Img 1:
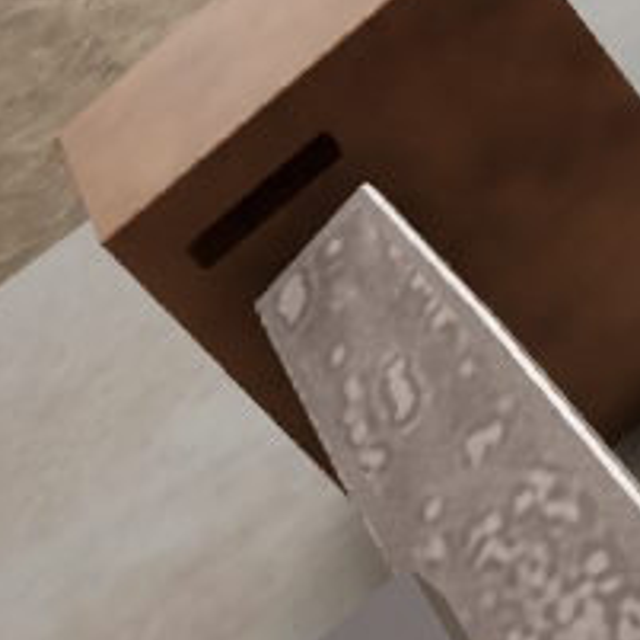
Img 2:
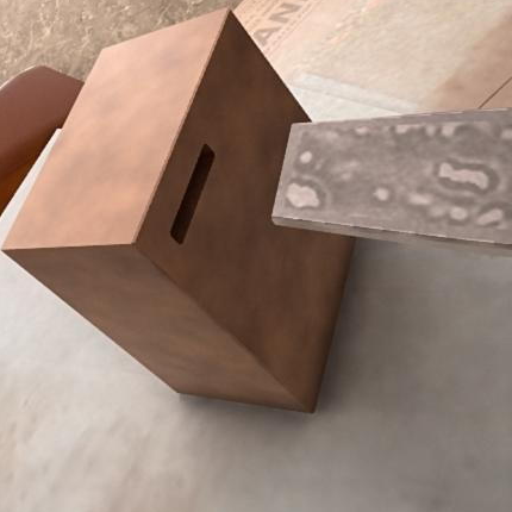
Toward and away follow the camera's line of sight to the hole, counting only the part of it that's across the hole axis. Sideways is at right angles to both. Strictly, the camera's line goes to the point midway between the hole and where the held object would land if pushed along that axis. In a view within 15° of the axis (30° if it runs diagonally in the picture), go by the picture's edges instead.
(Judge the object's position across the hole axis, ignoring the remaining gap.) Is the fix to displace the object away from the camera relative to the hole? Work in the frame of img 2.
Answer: No
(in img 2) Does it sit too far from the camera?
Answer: Yes.
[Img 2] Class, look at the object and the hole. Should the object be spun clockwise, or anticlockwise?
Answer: clockwise
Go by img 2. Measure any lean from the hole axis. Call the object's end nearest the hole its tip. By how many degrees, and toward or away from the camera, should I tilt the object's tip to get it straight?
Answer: 10.7 degrees, away from the camera.
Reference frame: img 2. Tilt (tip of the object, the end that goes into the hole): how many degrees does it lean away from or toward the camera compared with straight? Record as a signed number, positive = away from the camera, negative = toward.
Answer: -10.7°
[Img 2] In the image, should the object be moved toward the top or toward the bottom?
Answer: Bottom
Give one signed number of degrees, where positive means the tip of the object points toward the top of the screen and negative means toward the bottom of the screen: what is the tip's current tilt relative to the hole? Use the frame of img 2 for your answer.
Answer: 8.1
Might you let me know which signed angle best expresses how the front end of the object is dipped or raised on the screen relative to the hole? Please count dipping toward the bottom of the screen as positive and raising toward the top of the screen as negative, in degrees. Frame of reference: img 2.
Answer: -8.1°
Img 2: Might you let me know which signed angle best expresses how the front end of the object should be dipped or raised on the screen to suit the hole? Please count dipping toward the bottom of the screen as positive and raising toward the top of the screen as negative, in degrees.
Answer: +8.1°
